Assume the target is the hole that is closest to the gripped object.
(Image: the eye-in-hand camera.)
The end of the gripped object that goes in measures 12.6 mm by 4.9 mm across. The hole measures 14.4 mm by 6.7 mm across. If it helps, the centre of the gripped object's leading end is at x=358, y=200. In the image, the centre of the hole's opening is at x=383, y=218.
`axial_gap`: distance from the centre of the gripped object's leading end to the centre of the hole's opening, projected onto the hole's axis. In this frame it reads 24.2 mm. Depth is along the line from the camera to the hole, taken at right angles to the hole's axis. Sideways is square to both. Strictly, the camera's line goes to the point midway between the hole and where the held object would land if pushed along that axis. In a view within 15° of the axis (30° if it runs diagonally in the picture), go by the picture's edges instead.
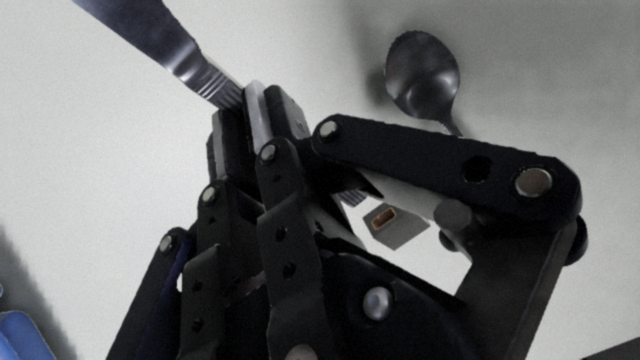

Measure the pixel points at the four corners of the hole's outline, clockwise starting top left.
x=371, y=221, x=390, y=207, x=395, y=216, x=376, y=229
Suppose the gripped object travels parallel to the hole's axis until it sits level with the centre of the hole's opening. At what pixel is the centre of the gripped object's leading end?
x=376, y=213
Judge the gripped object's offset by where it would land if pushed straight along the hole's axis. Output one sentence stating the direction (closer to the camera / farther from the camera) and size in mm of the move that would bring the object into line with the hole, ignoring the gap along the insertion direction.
Move it 6.0 mm closer to the camera.
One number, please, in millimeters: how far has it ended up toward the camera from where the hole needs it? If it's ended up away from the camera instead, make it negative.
-6.0 mm
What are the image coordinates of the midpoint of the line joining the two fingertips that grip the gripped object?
x=251, y=112
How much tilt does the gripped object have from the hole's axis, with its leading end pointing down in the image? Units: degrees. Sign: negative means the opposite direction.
1
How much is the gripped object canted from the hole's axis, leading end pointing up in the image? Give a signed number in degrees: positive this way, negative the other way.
-1
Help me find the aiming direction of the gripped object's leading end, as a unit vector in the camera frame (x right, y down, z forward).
[0.53, 0.40, 0.75]
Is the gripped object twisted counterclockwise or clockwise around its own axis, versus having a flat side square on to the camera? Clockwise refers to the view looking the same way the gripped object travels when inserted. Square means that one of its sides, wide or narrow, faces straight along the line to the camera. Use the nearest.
Clockwise
